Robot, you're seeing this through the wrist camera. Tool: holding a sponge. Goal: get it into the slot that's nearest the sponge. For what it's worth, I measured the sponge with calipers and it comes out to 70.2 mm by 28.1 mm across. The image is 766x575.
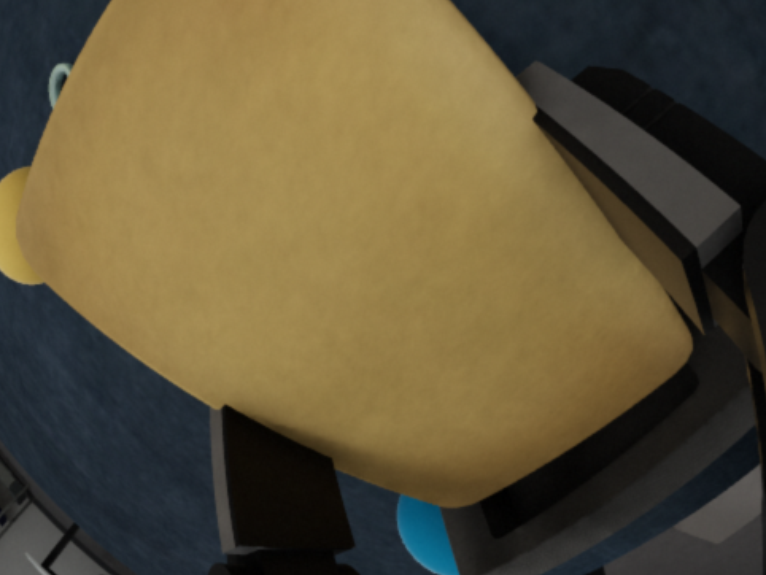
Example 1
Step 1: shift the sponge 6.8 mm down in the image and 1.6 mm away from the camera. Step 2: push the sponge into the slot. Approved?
Not yet. Swing the sponge's rear end 12° down in the image and 4° away from the camera, pivoting on its leading end. Then make that move, and slide it straight in.
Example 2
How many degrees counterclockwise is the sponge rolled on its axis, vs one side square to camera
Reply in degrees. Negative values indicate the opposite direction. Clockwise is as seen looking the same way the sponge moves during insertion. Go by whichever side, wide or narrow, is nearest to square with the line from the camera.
-25
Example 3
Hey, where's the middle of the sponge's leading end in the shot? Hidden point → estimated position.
(554, 404)
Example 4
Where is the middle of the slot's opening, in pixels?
(564, 433)
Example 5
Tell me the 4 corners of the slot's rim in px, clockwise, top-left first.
(465, 459), (634, 301), (703, 382), (493, 542)
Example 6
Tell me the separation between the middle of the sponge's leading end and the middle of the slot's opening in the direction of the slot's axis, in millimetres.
8.6 mm
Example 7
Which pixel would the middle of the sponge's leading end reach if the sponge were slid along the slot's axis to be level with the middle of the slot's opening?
(575, 409)
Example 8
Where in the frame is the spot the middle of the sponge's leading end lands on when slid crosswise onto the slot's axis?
(543, 430)
